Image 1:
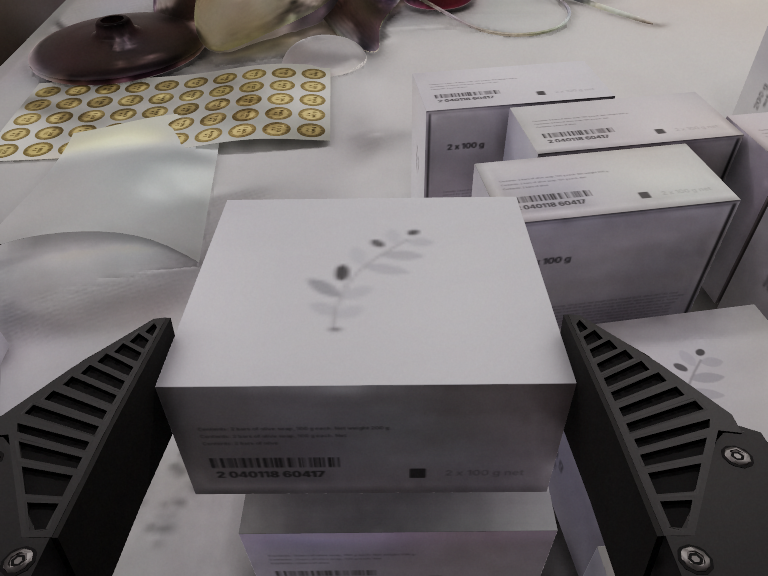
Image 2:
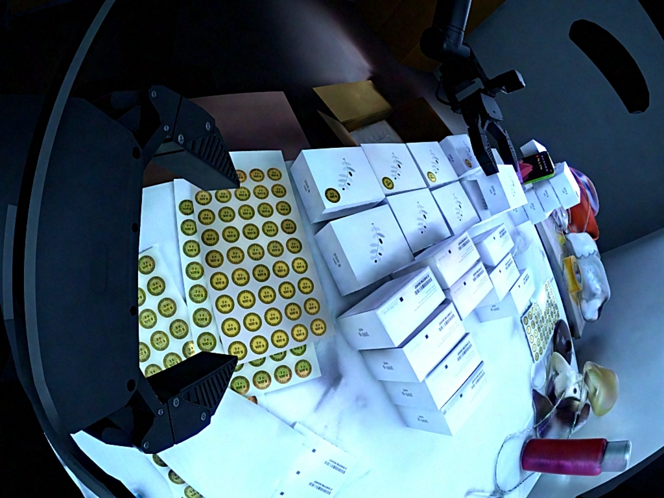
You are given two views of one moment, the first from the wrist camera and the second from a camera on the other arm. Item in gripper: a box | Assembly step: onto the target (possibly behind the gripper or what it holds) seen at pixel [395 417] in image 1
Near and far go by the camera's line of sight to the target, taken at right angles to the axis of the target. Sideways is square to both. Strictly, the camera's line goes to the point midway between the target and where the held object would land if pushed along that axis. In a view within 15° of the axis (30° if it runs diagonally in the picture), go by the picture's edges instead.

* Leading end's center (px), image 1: [372, 380]
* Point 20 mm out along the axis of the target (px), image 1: [394, 384]
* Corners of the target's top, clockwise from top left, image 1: [273, 332], [515, 328], [559, 531], [236, 535]
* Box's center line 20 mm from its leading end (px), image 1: [371, 338]
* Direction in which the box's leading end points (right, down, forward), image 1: [0.01, 0.77, 0.63]
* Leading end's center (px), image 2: [493, 193]
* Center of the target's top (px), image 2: [484, 198]
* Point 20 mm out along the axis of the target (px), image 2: [491, 194]
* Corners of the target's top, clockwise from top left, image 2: [463, 180], [485, 178], [502, 214], [482, 221]
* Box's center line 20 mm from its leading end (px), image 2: [501, 189]
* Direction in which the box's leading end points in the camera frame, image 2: [-0.46, 0.25, 0.85]
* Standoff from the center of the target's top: 23 mm
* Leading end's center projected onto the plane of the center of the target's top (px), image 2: [485, 197]
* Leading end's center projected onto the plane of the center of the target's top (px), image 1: [375, 418]

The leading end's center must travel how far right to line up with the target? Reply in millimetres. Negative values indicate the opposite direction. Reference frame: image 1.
8

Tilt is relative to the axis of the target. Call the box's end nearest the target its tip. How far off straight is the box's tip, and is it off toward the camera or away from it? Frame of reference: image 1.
4°, toward the camera

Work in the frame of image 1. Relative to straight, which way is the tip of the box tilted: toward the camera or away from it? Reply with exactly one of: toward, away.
toward

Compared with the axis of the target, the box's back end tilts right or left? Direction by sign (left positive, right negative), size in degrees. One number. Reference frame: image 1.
-1

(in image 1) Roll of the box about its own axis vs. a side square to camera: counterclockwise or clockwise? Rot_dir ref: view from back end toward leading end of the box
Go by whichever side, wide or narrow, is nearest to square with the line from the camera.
Clockwise
